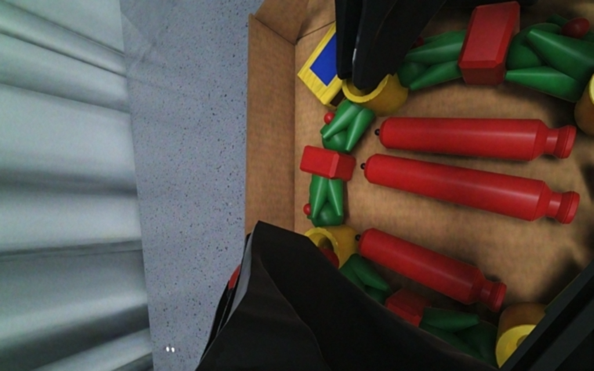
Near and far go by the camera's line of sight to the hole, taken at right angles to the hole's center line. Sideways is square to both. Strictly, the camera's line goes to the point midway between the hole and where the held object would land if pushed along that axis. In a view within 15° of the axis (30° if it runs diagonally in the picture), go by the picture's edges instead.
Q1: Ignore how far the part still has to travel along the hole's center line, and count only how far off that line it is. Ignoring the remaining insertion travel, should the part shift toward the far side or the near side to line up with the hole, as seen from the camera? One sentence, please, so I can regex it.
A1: It should shift toward the far side.
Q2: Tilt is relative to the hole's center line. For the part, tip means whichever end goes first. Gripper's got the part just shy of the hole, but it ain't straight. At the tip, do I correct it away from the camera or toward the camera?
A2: Toward
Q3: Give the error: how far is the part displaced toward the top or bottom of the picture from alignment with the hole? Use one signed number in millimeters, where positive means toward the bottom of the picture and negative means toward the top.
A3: +6 mm
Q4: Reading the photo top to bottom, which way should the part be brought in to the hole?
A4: Toward the top
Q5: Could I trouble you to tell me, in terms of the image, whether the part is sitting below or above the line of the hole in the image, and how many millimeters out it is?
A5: Below, 6 mm
